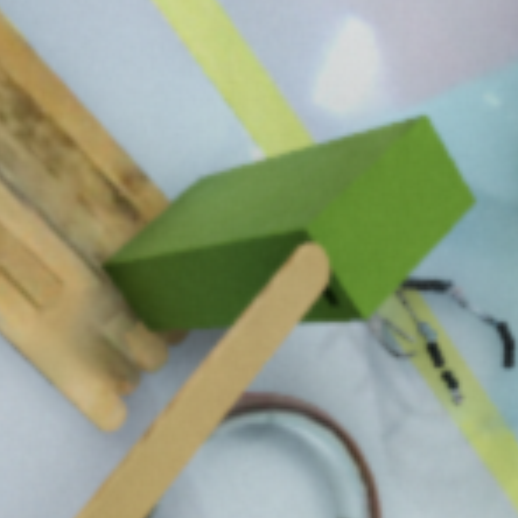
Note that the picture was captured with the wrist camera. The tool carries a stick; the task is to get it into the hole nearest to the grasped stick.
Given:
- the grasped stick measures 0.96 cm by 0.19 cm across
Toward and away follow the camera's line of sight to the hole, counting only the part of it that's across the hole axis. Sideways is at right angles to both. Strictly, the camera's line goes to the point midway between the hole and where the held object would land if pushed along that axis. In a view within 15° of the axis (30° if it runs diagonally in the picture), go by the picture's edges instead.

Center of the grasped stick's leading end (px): x=322, y=254
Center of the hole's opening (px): x=322, y=284
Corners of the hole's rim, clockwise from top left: x=302, y=262, x=312, y=260, x=342, y=306, x=331, y=307
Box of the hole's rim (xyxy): [302, 260, 342, 307]
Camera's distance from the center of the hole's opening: 19.6 cm
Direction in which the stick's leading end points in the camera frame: [0.51, -0.67, 0.54]
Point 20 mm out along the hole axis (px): x=255, y=351
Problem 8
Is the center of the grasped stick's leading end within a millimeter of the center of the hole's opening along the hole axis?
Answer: Yes
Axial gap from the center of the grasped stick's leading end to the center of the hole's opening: 0.7 mm
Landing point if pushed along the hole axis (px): x=325, y=252
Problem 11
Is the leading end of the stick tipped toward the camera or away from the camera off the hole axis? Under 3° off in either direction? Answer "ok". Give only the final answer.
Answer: Away
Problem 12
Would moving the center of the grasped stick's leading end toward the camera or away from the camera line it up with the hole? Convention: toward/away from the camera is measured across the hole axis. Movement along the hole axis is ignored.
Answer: Away
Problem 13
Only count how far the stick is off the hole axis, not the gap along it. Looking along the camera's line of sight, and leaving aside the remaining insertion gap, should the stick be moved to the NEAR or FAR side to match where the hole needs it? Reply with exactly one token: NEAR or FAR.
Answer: FAR
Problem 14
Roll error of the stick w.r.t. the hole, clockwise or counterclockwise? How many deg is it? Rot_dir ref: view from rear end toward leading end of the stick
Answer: Unclear from this view: somewhere between 42° clockwise and 10° clockwise. I'd look again from closer, or from another side.
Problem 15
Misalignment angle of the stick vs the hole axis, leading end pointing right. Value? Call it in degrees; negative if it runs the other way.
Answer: -5
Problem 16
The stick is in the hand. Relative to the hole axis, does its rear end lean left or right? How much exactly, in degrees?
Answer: Right, 5°
